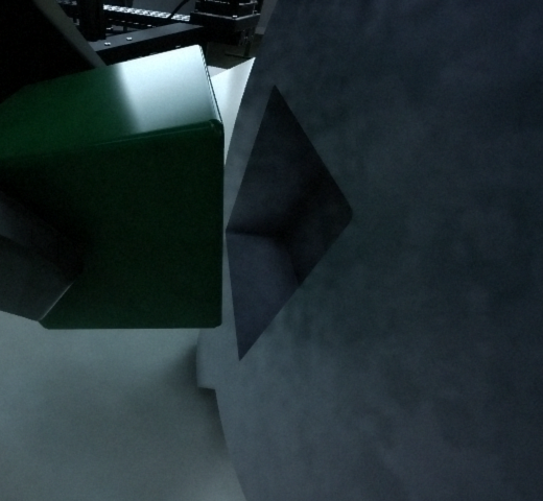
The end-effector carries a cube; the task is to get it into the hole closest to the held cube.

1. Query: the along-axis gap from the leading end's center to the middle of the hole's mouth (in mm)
13.5 mm
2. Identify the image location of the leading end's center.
[212, 187]
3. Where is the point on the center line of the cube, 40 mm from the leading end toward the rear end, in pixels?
[63, 205]
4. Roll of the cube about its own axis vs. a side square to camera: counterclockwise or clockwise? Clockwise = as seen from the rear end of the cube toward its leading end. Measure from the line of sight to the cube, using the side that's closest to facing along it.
Clockwise
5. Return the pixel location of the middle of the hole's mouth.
[256, 227]
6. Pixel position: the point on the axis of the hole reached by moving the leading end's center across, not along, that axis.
[204, 222]
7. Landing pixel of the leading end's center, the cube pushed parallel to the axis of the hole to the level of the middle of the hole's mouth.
[269, 192]
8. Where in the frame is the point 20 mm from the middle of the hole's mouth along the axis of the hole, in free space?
[180, 220]
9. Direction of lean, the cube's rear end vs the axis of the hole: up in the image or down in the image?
Down
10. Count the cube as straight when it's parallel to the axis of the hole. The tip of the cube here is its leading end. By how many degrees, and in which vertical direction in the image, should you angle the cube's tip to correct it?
11° down
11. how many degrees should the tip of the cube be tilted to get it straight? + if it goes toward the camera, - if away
-6°
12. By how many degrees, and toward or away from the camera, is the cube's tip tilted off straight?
6 degrees, toward the camera.
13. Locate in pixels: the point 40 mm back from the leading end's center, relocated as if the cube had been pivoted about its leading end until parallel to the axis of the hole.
[54, 174]
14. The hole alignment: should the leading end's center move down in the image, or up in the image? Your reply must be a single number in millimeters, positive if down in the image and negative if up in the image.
8.9
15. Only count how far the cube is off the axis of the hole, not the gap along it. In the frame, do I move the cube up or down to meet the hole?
down
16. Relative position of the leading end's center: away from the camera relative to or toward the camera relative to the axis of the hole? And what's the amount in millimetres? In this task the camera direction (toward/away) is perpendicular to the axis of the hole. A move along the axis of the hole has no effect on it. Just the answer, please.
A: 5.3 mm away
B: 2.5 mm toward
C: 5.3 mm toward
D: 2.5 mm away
C
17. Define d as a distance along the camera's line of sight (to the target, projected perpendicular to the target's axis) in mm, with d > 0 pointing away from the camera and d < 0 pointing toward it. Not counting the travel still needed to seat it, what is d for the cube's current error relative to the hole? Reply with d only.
-5.3
